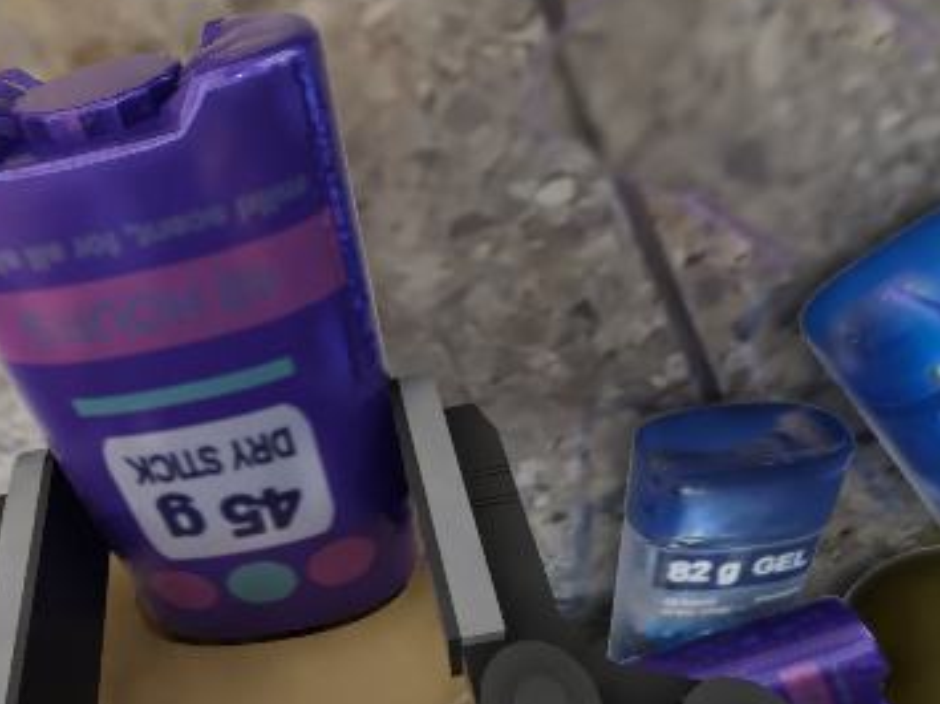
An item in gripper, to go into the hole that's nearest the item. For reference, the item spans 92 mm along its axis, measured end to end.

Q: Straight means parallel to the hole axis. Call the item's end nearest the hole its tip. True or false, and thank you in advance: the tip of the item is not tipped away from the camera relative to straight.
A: False

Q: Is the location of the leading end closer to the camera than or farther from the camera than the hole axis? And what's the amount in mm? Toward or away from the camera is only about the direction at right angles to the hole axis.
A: Closer, 1.6 mm

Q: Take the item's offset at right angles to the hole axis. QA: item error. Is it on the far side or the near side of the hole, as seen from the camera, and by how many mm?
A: Near side, 1.6 mm

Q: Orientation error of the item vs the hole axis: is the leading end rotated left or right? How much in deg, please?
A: Right, 4 degrees

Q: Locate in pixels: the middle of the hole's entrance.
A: [272, 570]

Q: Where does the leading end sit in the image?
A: [281, 559]

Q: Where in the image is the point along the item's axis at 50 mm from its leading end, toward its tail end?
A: [203, 358]

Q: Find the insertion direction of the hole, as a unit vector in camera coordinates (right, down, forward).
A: [0.17, 0.86, 0.48]

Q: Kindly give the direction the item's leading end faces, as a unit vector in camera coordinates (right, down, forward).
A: [0.21, 0.80, 0.56]

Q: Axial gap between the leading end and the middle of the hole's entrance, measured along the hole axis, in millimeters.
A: 4.0 mm

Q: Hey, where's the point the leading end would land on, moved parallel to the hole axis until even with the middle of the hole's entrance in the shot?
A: [285, 573]
